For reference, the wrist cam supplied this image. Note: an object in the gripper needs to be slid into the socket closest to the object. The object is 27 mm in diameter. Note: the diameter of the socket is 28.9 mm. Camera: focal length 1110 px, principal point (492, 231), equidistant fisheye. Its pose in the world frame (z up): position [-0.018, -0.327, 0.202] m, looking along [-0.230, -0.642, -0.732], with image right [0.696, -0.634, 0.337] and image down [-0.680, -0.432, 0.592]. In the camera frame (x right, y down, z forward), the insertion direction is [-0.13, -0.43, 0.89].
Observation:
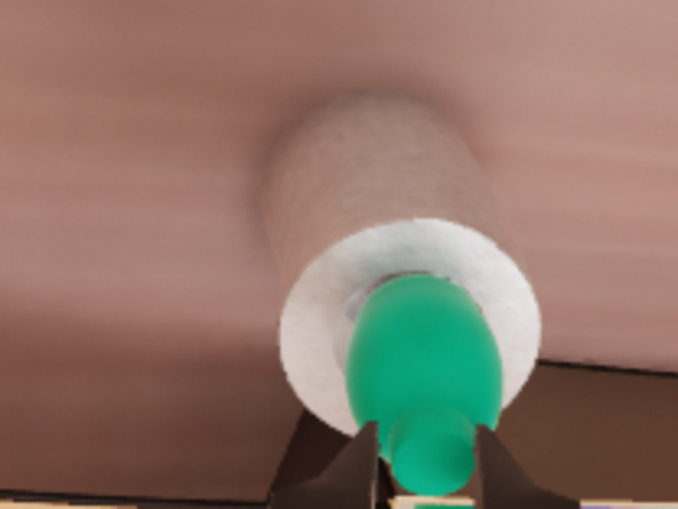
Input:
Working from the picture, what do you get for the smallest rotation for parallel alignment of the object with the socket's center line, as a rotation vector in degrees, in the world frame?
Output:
[1, 1, 0]
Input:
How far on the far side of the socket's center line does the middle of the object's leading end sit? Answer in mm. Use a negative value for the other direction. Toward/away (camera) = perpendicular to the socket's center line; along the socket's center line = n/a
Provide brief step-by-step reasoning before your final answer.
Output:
Leading end at (418, 326), socket at (410, 340)
Gap along the axis ≈ 0.2 mm
Pushed straight in, it lands at (418, 326)
Its miss has a component of 13.2 px nearer to the camera
Scale that way ≈ 4.66 px/mm
Offset = 13.2 / 4.66 = 2.8 mm
Final answer: -2.8
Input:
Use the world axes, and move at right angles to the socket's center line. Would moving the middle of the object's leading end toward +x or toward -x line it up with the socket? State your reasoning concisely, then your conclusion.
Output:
Move to the right ≈ -1.8 mm, along [0.76, -0.62, 0.20]
Move further from the camera ≈ 2.8 mm, along [-0.65, -0.72, 0.23]
x: -1.8 × 0.76 + 2.8 × -0.65 = -3.2 mm
Final answer: -x
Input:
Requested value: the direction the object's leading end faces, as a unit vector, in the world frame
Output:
[0.02, -0.31, -0.95]
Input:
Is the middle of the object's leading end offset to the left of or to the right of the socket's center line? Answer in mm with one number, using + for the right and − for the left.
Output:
1.8
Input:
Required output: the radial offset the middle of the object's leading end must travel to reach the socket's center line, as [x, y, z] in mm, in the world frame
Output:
[-3.2, -0.9, 0.3]
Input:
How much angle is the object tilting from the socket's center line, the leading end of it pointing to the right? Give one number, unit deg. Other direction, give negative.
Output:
1
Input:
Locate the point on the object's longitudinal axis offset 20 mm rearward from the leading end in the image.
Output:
(425, 388)
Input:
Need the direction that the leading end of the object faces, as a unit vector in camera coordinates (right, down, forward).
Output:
[-0.11, -0.44, 0.89]
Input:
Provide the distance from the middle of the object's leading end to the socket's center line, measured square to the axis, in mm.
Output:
3.4
